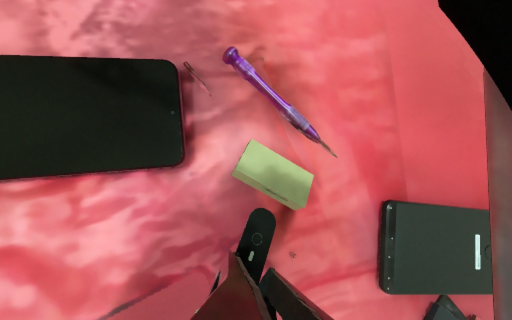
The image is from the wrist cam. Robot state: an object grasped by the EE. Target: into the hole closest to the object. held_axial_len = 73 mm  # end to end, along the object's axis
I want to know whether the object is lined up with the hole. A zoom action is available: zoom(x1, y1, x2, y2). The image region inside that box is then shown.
zoom(220, 140, 340, 260)
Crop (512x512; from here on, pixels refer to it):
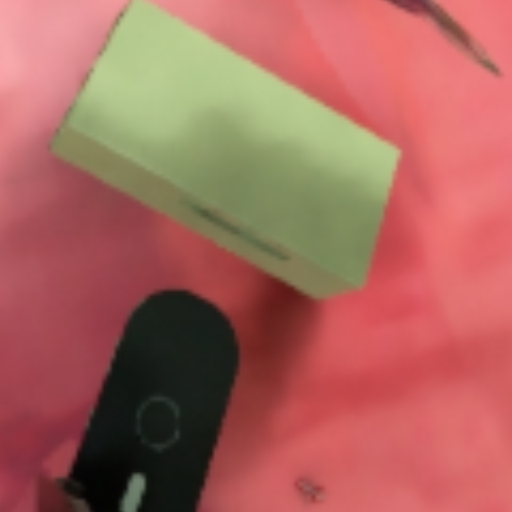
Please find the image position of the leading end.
(198, 296)
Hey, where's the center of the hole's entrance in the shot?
(235, 230)
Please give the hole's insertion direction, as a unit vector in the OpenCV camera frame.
[0.38, -0.78, 0.50]
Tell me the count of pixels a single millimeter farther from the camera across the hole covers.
2.6
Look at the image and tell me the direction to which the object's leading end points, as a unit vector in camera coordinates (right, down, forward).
[0.34, -0.81, 0.48]
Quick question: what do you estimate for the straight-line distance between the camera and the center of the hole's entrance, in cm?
11.5 cm
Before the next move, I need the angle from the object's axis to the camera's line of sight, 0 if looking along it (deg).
74.9
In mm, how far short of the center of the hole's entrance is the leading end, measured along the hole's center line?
11 mm
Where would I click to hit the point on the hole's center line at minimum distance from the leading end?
(209, 297)
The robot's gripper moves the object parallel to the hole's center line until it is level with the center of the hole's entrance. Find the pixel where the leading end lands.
(224, 229)
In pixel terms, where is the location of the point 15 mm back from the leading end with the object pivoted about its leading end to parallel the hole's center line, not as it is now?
(159, 399)
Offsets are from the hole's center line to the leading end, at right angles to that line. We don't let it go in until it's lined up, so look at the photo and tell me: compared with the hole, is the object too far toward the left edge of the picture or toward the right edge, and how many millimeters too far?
Toward the left edge, 2 mm
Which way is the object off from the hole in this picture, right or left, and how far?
Left, 2 mm
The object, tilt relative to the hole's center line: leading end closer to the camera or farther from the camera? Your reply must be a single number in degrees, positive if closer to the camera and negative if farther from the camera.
1.8
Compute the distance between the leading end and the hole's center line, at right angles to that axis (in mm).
2
